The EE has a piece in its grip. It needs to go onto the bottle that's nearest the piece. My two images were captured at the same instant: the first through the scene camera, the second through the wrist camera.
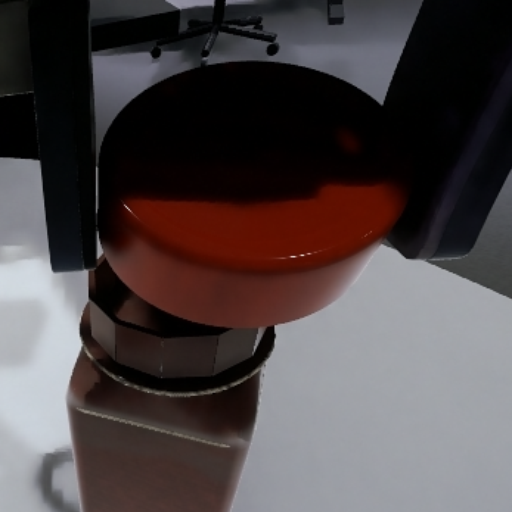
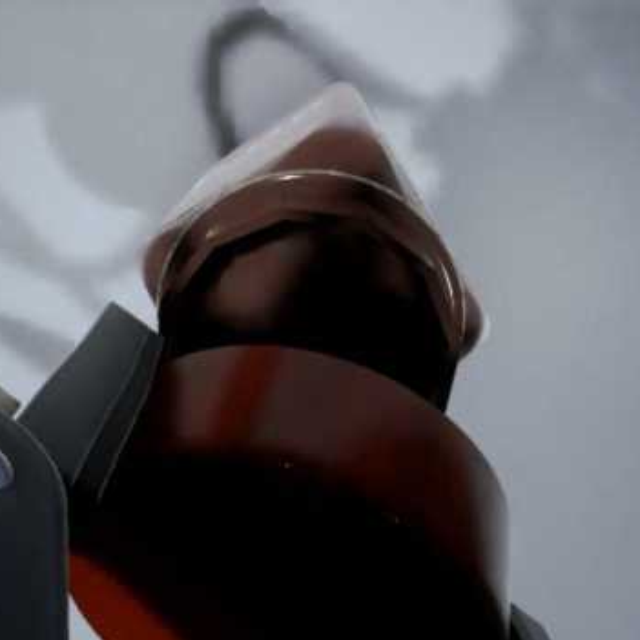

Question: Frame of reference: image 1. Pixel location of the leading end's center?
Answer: (227, 218)
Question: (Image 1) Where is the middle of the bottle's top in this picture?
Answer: (176, 276)
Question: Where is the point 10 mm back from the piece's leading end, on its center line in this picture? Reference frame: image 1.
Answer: (240, 172)
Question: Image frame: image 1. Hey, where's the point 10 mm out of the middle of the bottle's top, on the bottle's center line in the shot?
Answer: (180, 234)
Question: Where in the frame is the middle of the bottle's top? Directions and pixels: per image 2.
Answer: (301, 358)
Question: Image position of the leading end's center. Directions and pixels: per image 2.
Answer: (290, 510)
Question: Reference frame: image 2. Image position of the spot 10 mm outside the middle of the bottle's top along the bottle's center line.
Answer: (297, 392)
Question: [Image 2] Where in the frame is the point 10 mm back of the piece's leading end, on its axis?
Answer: (268, 583)
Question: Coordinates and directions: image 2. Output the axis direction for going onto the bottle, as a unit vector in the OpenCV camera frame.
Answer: [0.20, -0.35, 0.91]
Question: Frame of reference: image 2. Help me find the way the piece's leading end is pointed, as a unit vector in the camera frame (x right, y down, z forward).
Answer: [0.34, -0.54, 0.77]
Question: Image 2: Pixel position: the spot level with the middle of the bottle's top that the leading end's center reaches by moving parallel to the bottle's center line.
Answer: (297, 431)
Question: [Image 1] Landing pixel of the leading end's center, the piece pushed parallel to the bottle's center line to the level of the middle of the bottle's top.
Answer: (214, 299)
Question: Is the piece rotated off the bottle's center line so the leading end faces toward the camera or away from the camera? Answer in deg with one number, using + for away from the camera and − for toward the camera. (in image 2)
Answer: -14
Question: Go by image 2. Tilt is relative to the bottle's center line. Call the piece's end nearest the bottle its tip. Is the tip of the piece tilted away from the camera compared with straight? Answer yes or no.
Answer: no
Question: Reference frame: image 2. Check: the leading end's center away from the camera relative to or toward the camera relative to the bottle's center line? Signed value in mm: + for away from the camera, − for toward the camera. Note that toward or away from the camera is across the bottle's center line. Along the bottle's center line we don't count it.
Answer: +10.4
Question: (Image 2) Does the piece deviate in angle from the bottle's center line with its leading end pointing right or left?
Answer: right
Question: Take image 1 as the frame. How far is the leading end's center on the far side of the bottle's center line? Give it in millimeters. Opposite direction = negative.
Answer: -6.9
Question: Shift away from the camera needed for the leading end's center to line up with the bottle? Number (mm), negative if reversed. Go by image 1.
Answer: +6.9
